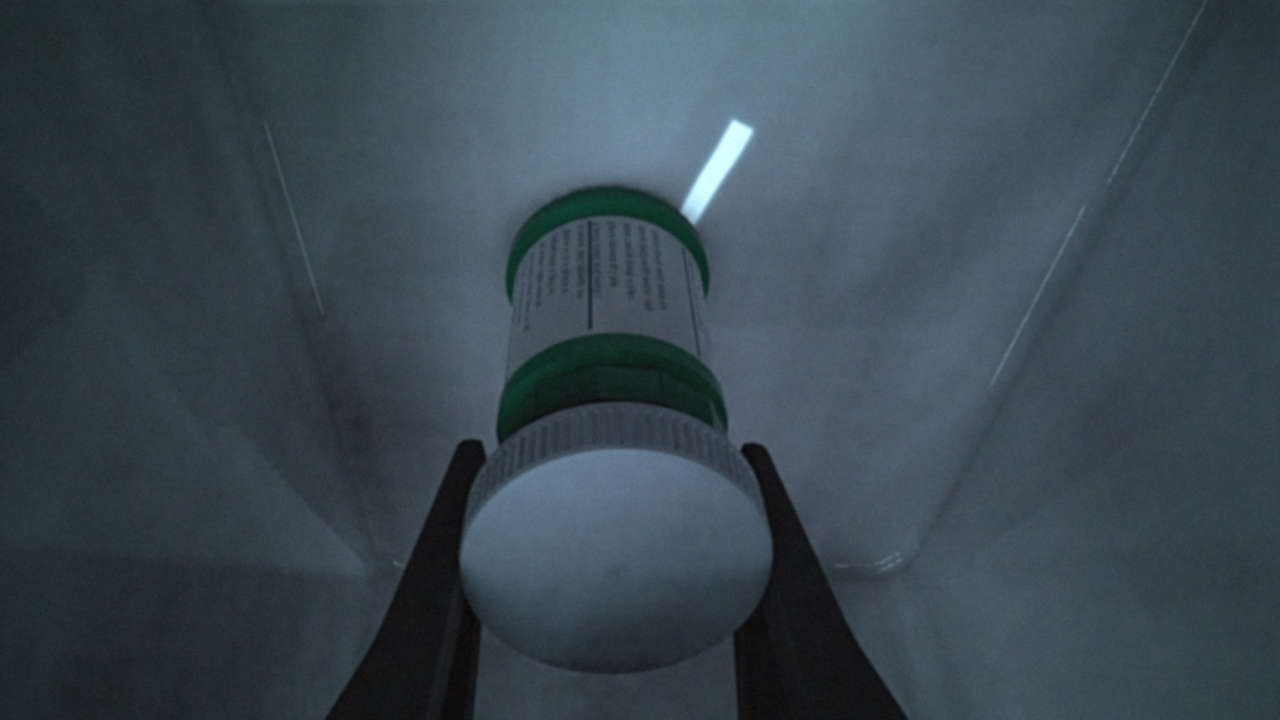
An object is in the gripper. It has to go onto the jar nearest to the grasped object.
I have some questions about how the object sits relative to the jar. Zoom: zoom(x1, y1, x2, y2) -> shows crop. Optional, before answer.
zoom(380, 260, 840, 720)
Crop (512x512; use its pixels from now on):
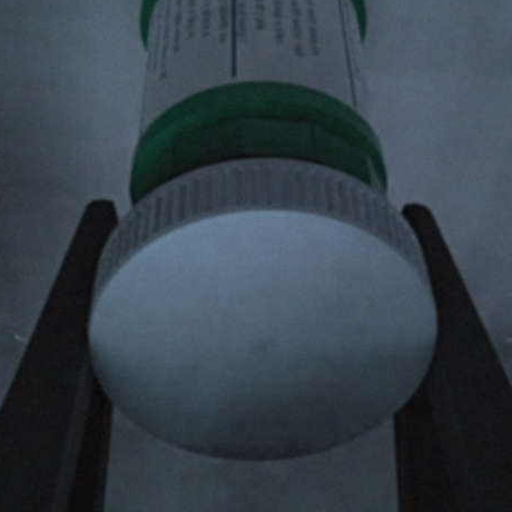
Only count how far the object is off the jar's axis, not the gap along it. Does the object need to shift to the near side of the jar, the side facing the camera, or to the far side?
far
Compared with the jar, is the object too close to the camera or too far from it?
Too close
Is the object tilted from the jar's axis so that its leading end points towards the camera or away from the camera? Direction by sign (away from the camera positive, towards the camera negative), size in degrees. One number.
13
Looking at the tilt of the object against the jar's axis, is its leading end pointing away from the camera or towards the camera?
Away
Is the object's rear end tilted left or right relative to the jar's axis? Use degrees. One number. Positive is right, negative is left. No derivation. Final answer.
0
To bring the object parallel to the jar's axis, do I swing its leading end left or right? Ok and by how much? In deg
0 deg
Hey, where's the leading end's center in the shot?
(262, 294)
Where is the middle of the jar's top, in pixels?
(260, 243)
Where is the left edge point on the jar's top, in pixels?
(128, 248)
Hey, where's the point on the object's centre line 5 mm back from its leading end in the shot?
(263, 323)
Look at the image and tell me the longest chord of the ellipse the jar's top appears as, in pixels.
261
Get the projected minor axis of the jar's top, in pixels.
159
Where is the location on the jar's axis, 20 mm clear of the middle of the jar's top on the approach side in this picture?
(265, 380)
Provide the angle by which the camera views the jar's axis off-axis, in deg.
53
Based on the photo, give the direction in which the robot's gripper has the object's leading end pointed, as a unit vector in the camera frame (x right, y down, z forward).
[-0.05, -0.51, 0.86]
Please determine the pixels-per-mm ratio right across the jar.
7.5
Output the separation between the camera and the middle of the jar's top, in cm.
11.8 cm
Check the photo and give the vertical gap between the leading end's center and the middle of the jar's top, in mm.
9
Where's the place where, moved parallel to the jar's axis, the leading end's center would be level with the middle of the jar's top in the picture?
(260, 235)
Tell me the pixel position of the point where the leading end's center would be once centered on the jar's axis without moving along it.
(262, 302)
